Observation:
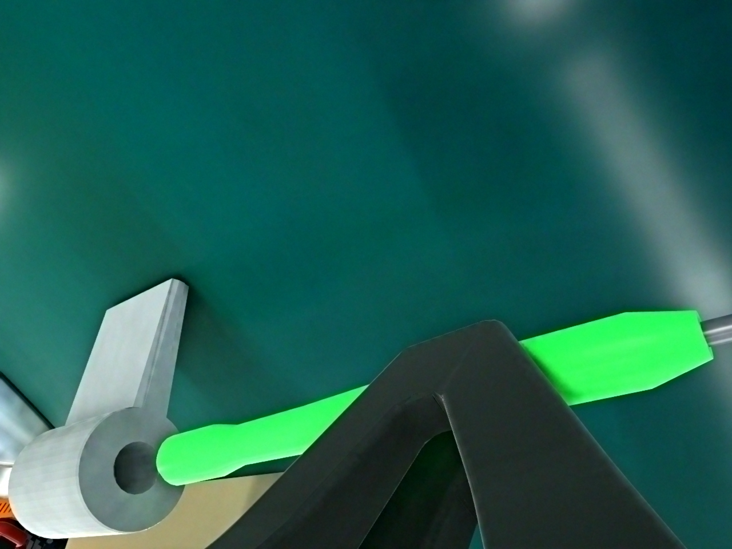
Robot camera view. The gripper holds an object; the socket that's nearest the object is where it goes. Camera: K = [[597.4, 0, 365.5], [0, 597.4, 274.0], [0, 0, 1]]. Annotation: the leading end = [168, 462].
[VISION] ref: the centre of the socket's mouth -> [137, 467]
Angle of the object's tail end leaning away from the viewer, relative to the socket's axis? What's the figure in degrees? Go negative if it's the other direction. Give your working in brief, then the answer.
If it were straight, the object would be seen about 33° from end-on
It's seen about 38° from end-on
Its tail end leans 38 - 33 = 5° away from the viewer, so its leading end points toward the viewer
Answer: 5
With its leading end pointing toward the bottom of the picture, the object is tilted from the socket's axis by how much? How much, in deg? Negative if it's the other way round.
2
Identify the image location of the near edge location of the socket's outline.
[113, 472]
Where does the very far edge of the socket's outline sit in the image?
[160, 463]
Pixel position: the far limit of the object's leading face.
[184, 459]
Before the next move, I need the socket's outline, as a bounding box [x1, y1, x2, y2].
[113, 441, 160, 494]
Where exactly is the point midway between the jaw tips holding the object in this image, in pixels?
[470, 369]
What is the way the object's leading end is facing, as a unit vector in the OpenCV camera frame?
[-0.80, 0.31, 0.51]
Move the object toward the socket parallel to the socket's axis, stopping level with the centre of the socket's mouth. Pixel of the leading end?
[139, 467]
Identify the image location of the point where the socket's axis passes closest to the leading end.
[166, 462]
